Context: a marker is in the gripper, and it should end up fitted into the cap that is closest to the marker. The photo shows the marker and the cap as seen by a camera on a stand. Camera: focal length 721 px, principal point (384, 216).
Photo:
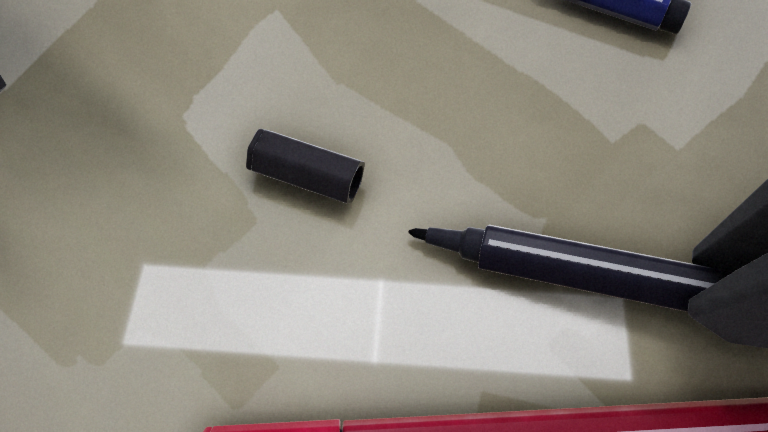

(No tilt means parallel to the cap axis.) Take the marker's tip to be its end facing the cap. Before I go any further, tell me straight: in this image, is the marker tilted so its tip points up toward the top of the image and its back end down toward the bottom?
No
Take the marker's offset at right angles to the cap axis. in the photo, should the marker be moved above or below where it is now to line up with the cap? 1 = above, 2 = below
1
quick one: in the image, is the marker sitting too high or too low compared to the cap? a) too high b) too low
b
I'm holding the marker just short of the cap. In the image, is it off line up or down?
down
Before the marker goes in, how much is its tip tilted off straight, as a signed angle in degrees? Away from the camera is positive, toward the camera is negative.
+3°
